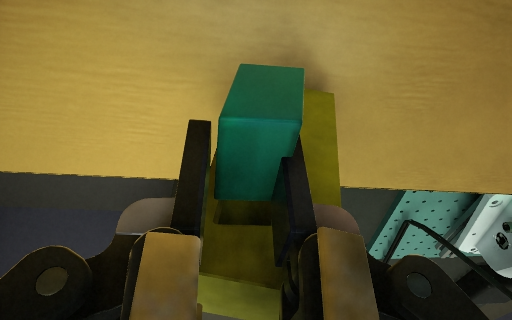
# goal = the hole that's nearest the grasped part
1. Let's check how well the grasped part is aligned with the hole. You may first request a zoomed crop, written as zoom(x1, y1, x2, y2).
zoom(110, 10, 360, 260)
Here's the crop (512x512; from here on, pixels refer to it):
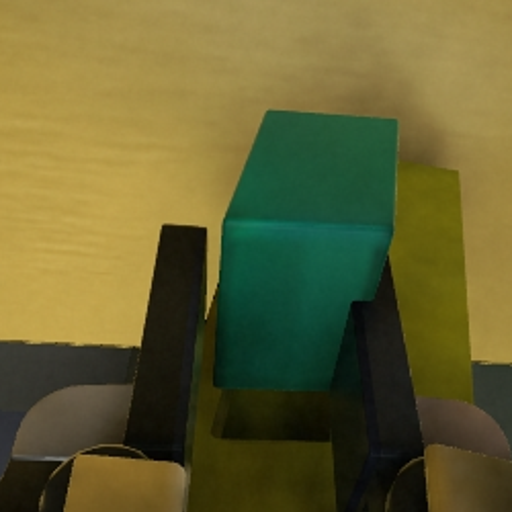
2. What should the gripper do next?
Swing the grasped part's back end 2.8° toward the viewer, pivoting on its leading end. Move the grasped part 2.6 mm away from the viewer. Then push it straight in.
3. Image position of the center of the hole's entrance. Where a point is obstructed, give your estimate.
[287, 371]
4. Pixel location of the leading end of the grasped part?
[293, 326]
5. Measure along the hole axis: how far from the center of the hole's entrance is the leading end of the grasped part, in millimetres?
16.6 mm
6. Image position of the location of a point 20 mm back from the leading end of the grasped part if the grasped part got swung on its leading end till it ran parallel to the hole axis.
[306, 241]
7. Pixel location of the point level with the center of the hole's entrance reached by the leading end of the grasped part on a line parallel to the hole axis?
[284, 381]
